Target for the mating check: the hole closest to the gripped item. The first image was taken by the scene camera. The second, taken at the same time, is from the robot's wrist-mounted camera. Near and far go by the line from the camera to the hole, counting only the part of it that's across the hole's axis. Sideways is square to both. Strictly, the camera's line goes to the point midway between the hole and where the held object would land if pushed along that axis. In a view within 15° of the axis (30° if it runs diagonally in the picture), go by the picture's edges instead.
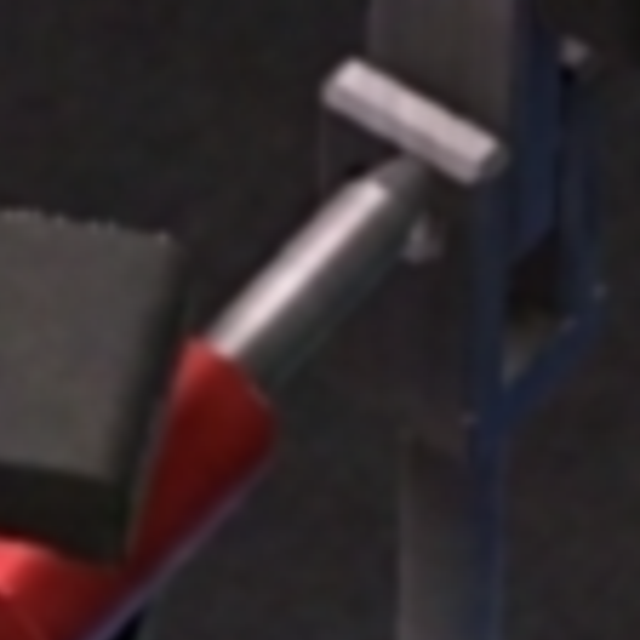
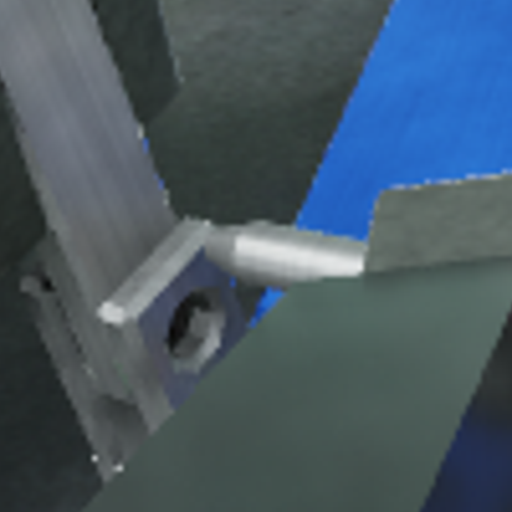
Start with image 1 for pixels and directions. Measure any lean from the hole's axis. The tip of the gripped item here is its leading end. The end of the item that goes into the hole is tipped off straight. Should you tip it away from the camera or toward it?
toward
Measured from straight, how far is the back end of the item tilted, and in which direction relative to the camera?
4°, toward the camera
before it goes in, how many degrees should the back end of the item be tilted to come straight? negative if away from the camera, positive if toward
-4°
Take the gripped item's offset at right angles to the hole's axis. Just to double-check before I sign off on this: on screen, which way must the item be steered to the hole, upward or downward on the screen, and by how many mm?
Downward, 1 mm
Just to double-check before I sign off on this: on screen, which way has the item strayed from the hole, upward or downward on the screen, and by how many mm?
Upward, 1 mm
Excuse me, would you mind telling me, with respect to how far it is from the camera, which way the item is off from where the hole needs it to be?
Too near the camera
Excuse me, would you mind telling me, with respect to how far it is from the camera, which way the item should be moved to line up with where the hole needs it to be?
Farther from the camera
